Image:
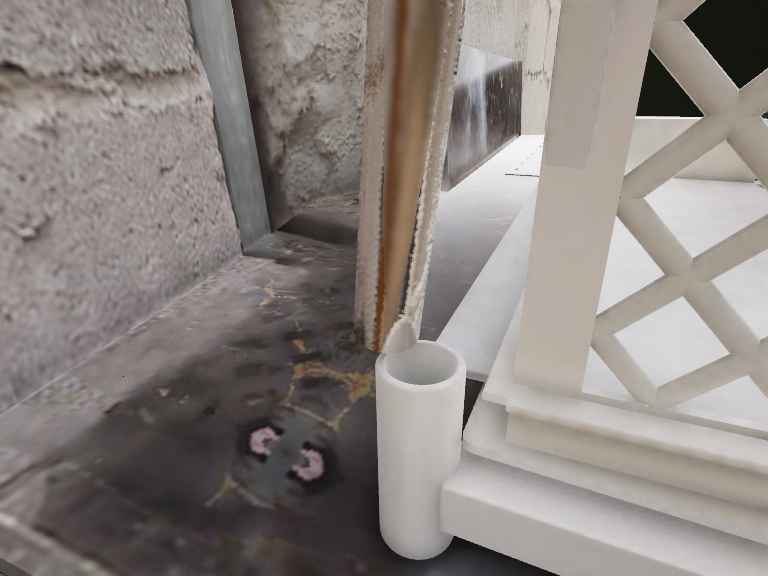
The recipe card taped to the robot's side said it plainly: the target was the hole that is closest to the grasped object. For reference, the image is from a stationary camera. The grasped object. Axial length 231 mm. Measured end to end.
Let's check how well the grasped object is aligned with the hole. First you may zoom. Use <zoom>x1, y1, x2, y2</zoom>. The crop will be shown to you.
<zoom>220, 130, 520, 430</zoom>
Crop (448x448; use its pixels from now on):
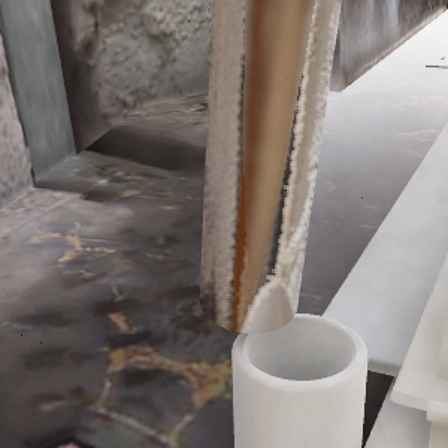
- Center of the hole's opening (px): (299, 346)
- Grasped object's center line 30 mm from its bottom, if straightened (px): (245, 116)

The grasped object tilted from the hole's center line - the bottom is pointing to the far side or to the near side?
Far side

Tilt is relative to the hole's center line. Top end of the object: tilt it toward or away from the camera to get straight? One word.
away
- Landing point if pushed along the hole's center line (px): (248, 318)
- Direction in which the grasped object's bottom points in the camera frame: [-0.07, 0.84, 0.54]

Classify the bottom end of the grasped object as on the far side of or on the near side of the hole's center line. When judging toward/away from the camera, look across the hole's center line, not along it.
Far side

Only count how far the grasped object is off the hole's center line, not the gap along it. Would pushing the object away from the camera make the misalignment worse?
Yes

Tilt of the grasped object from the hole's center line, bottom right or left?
Left

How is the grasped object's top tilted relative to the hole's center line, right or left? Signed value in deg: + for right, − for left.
5
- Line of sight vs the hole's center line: 56°
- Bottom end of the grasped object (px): (248, 301)
